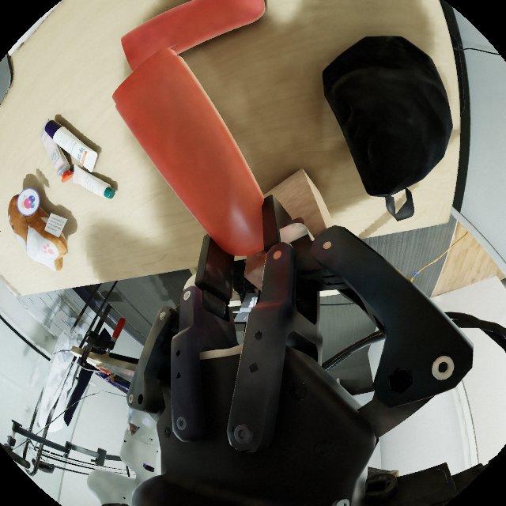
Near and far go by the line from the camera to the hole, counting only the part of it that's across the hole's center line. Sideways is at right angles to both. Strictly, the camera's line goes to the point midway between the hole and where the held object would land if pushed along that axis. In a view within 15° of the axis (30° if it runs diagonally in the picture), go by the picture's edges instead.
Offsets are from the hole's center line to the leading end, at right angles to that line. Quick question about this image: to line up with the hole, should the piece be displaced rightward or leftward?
It should be displaced rightward.

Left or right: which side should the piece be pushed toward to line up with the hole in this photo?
right

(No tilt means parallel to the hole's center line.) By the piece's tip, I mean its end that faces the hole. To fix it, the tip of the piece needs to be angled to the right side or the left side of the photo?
It needs to be angled to the right side.

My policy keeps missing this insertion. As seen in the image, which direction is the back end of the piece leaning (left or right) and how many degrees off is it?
Right, 12 degrees
